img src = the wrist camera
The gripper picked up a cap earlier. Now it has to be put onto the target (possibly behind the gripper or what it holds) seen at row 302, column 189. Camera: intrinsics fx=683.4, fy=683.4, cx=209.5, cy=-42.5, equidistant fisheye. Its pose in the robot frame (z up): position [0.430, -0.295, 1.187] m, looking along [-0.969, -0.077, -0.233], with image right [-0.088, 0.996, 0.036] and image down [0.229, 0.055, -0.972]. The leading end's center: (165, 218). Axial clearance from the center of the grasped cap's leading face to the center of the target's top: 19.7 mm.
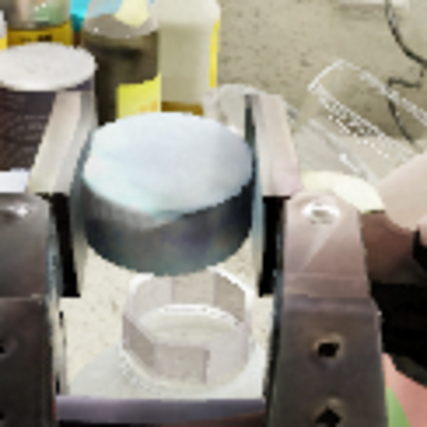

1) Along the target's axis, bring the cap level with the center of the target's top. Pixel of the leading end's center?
(165, 295)

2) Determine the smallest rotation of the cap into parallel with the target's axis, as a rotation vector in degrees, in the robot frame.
[0, -5, 0]

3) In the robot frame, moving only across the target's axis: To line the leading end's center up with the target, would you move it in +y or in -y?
+y

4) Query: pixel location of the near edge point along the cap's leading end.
(162, 278)

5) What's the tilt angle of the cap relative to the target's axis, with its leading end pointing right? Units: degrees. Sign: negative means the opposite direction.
0

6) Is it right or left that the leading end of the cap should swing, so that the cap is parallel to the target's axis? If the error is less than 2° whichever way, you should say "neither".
neither

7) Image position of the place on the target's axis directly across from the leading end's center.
(191, 225)

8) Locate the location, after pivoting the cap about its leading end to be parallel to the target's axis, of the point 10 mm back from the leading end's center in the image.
(165, 173)

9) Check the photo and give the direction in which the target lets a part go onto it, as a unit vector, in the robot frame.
[0.00, 0.00, -1.00]

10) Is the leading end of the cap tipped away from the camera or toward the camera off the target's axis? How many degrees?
away, 5°

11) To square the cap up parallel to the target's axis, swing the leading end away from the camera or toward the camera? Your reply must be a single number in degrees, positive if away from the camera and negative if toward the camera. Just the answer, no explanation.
-5

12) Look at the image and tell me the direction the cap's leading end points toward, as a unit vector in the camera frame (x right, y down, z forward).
[-0.03, 0.95, 0.31]

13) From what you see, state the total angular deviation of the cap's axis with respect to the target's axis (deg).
5°
